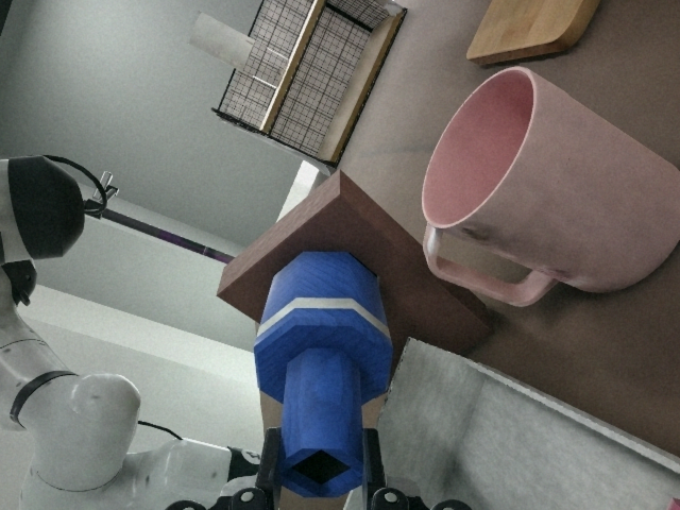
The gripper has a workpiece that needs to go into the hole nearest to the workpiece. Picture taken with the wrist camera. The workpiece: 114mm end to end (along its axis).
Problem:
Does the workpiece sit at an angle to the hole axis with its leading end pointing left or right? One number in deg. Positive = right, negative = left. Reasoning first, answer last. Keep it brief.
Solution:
Leading end at [325, 293]
50 mm back along its center line: [323, 355]
If it were straight, that would be at [323, 360]
The difference has a component of 0.2 px right
At about 1.97 px/mm, that's 0.2 / 1.97 = 0.1 mm
Its back end leans asin(0.1 / 50) = 0° that way
Final answer: 0

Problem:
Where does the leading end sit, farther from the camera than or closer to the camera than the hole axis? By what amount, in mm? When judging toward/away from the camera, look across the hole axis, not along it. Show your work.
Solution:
Leading end at [325, 293], hole at [326, 293]
Gap along the axis ≈ 3.4 mm
Pushed straight in, it lands at [325, 289]
Its miss has a component of 4.0 px closer to the camera
Scale that way ≈ 1.22 px/mm
Offset = 4.0 / 1.22 = 3.3 mm
Final answer: 3.3 mm closer

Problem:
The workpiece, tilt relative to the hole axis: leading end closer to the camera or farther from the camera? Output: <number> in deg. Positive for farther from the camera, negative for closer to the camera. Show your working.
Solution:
If it were straight, the workpiece would be seen about 43° from end-on
It's seen about 39° from end-on
Its back end leans 43 - 39 = 4° closer to the camera, so its leading end points farther from the camera
Final answer: 4
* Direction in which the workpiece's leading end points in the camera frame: [-0.01, -0.56, 0.83]
